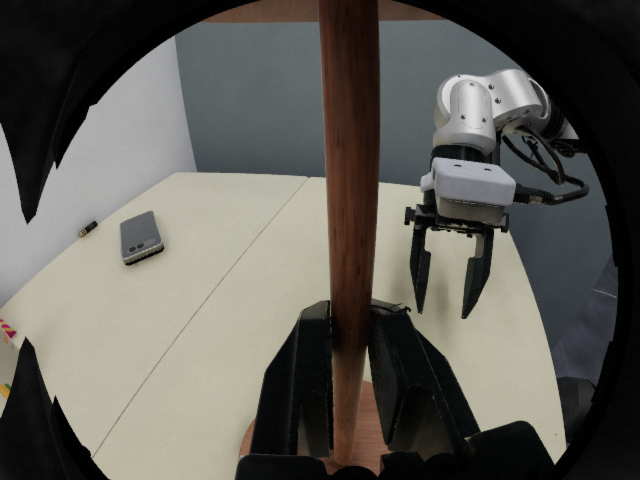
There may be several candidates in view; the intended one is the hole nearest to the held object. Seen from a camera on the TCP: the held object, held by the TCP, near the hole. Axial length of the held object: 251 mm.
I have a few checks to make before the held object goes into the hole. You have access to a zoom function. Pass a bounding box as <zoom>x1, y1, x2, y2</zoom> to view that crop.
<zoom>290, 380, 390, 480</zoom>
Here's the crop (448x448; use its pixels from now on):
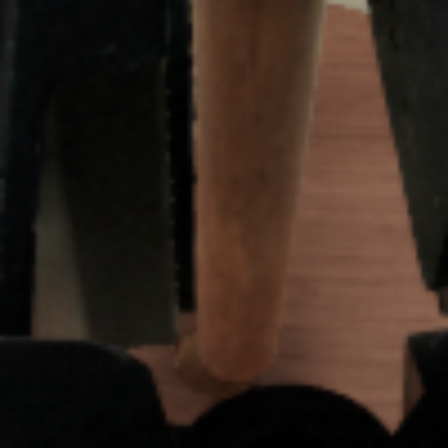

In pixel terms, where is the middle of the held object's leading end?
[238, 348]

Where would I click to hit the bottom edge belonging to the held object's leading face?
[239, 382]

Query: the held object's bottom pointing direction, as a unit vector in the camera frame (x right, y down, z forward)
[0.05, 0.85, 0.52]

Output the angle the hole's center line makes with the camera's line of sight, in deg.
13°

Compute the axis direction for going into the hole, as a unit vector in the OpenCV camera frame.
[0.05, 0.83, 0.56]

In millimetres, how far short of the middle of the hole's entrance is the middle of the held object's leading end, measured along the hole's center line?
Hard to tell when looking along the axis: roughly 0 to 21 mm. A look from the side would help.

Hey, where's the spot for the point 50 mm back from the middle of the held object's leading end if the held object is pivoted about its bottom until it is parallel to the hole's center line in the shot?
[245, 262]

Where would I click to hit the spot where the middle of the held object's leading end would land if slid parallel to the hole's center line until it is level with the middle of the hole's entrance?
[237, 352]

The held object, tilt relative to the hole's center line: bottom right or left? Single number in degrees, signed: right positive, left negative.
0

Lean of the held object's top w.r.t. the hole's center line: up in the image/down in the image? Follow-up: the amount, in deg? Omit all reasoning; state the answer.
up, 3°

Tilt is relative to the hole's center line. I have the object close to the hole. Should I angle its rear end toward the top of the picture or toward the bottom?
Bottom

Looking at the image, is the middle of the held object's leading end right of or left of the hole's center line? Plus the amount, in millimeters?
right, 4 mm

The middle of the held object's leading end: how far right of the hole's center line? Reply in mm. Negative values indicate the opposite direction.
4
